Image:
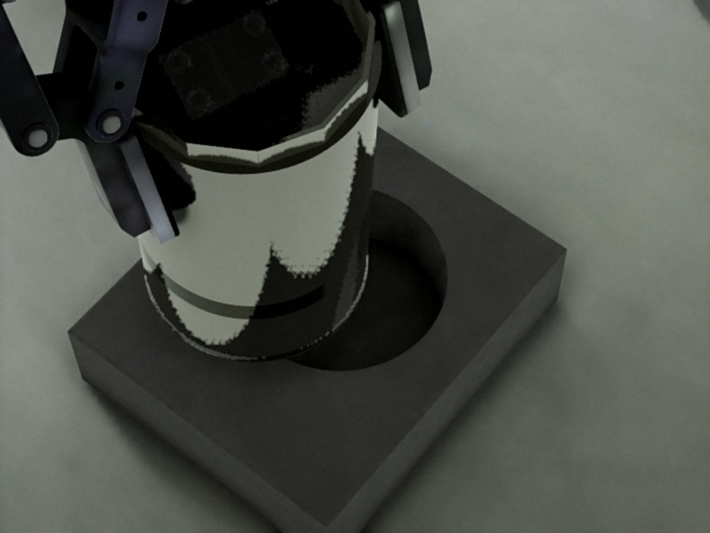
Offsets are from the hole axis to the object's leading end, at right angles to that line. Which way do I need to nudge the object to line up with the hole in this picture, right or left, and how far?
Right, 27.9 mm

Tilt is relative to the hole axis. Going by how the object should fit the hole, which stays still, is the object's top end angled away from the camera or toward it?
The top end is angled 5 degrees toward the camera.

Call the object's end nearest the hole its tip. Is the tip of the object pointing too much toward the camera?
No

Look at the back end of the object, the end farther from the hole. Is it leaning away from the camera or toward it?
Toward it

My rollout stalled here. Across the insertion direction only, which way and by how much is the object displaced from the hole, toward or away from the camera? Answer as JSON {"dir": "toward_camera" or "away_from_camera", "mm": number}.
{"dir": "toward_camera", "mm": 8.6}
